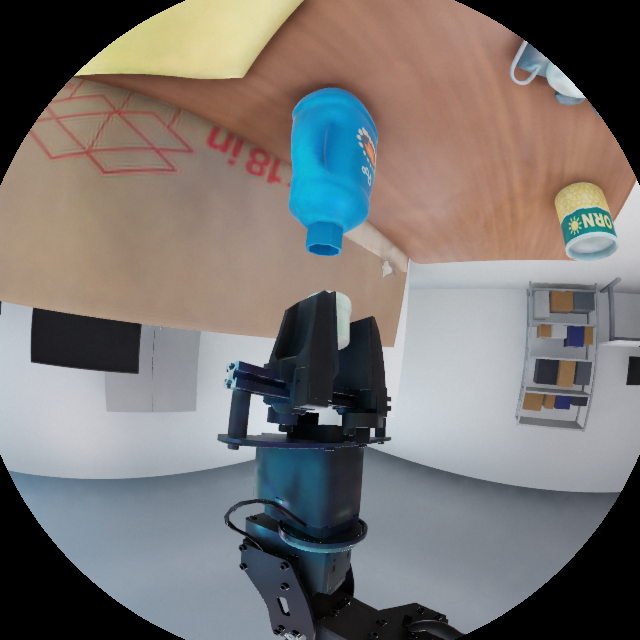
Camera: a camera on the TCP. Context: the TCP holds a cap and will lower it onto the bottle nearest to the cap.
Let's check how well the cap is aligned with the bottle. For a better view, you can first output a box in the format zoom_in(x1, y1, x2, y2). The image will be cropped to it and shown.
zoom_in(250, 210, 380, 340)
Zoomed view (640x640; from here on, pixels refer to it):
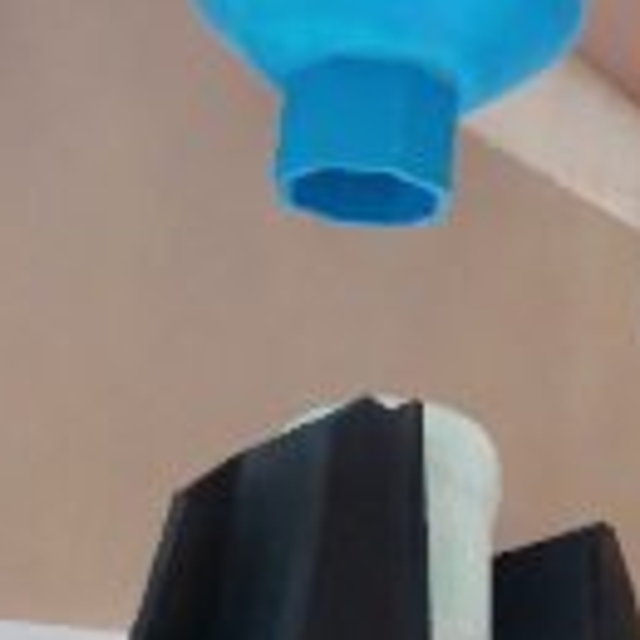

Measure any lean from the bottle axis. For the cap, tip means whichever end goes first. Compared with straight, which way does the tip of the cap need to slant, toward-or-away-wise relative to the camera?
Toward the camera

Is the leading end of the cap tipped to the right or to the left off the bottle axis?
left

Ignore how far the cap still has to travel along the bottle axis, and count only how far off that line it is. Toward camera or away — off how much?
4.1 mm away from the camera.

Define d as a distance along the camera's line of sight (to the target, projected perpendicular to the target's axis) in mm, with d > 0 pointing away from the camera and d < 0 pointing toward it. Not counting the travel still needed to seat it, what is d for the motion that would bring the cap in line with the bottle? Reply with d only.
-4.1
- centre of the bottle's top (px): (362, 197)
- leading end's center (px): (379, 463)
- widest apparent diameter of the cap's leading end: 235 px
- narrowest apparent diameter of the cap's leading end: 129 px
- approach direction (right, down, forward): [0.11, -0.99, 0.06]
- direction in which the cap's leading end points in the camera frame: [-0.02, -0.87, 0.49]
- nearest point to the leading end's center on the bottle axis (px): (333, 452)
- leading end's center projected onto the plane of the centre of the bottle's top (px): (406, 214)
